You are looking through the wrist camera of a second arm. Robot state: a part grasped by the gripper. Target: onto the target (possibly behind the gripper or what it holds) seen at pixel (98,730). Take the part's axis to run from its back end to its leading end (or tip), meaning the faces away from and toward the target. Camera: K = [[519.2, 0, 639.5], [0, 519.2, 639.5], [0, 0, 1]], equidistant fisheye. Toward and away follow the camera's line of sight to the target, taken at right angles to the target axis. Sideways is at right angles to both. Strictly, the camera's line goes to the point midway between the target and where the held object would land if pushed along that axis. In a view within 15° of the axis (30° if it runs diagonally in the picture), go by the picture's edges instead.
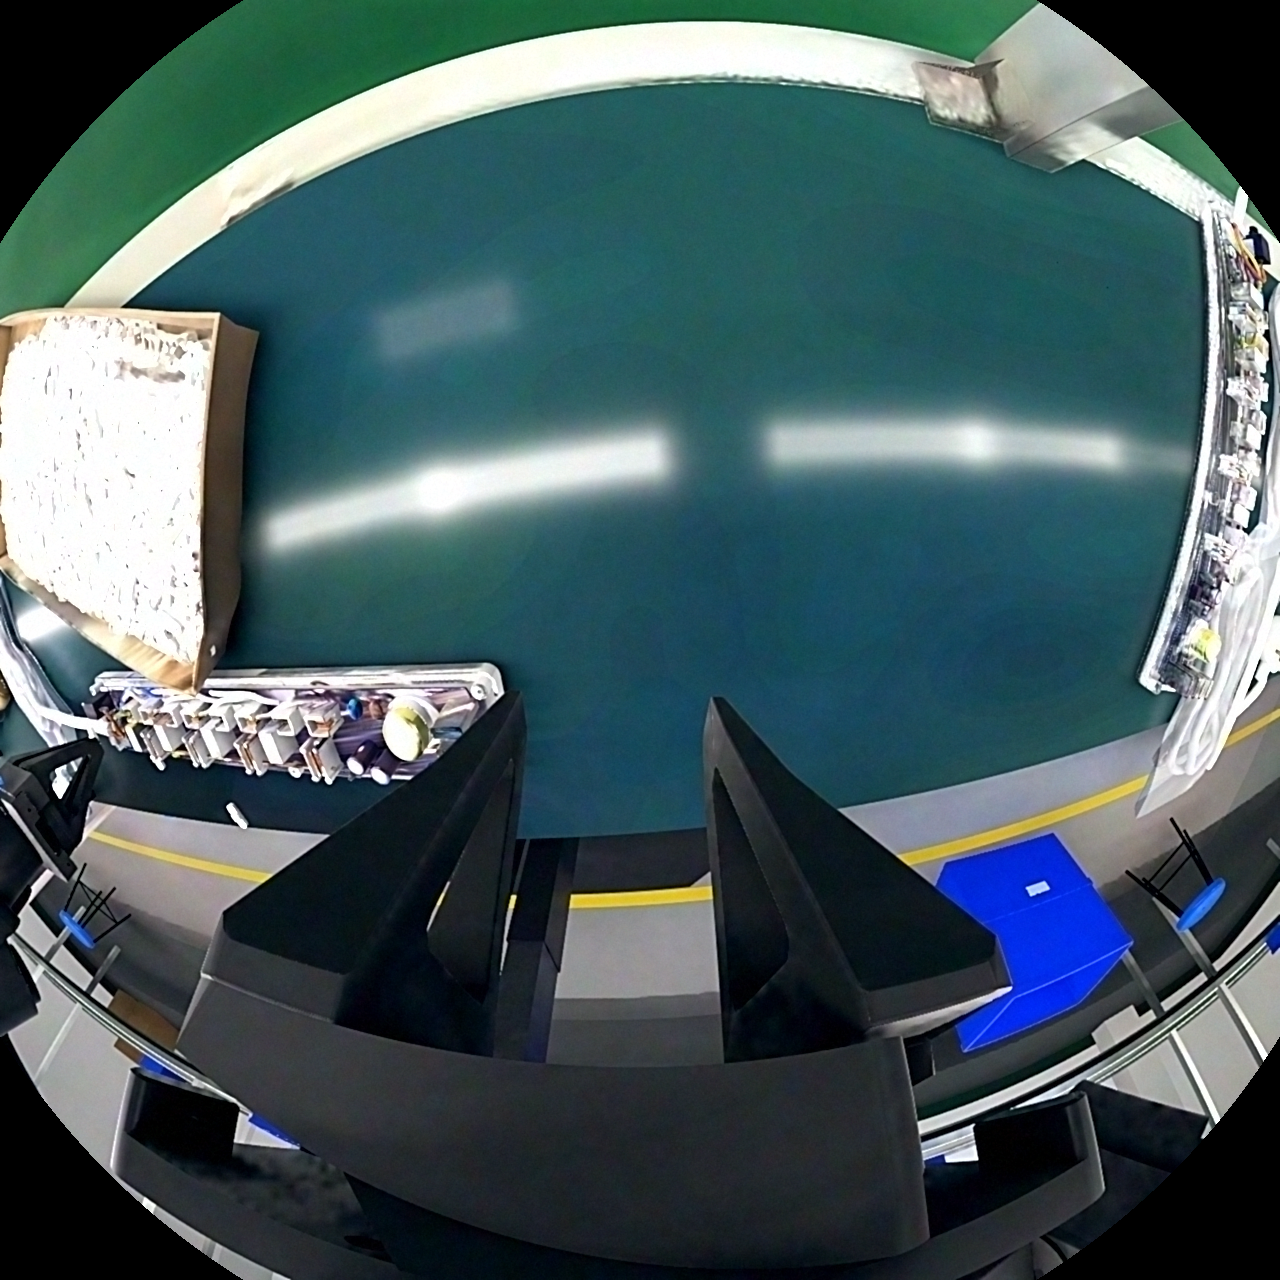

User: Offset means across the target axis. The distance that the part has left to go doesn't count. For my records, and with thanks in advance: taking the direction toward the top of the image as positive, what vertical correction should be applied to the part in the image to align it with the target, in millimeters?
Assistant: +2.7 mm
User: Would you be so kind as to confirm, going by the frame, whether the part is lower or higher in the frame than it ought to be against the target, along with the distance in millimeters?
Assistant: Lower, 2.7 mm
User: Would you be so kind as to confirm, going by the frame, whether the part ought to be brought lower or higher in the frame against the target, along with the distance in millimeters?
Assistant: Higher, 2.7 mm
